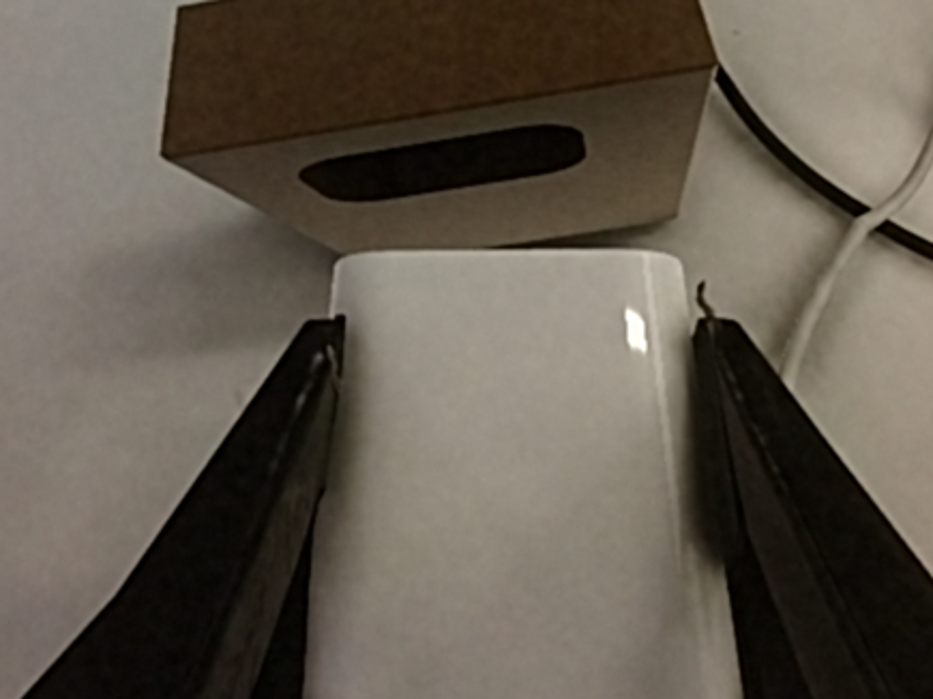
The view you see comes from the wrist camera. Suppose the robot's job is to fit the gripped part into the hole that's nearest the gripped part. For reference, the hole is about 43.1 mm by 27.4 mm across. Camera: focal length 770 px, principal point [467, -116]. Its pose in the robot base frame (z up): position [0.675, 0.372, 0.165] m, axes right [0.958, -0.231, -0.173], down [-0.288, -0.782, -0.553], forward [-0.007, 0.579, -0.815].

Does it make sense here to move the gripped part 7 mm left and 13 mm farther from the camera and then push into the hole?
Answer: No. Swing the gripped part's rear end 7 degrees right and 3 degrees farther from the camera, pivoting on its leading end. Roll it 4 degrees counterclockwise, as seen from its rear end. Then make that move, and push it straight in.
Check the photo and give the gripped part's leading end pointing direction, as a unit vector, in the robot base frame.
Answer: [0.24, 0.97, -0.06]
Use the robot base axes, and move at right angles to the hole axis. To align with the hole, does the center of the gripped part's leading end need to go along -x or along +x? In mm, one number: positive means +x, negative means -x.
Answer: -9
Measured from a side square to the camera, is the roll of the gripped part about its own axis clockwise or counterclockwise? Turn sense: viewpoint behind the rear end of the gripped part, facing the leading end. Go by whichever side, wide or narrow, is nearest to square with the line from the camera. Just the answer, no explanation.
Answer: Counterclockwise
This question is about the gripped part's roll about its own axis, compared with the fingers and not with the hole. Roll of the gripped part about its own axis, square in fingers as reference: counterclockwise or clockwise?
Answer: Counterclockwise
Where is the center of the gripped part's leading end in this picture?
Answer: [507, 274]
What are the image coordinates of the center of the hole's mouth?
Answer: [446, 167]
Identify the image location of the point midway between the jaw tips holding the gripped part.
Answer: [508, 370]
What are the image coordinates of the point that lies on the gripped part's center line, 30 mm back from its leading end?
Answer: [513, 588]
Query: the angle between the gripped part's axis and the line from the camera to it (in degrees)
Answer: 79 degrees
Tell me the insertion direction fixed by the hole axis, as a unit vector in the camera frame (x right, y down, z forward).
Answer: [-0.11, -0.81, 0.57]
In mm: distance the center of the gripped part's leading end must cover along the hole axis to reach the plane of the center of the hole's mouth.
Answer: 18 mm
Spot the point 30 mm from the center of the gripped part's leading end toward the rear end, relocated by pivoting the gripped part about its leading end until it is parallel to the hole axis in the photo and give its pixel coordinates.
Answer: [547, 584]
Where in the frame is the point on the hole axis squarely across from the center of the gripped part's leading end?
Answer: [458, 294]
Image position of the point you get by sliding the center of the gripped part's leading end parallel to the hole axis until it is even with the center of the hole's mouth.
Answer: [490, 137]
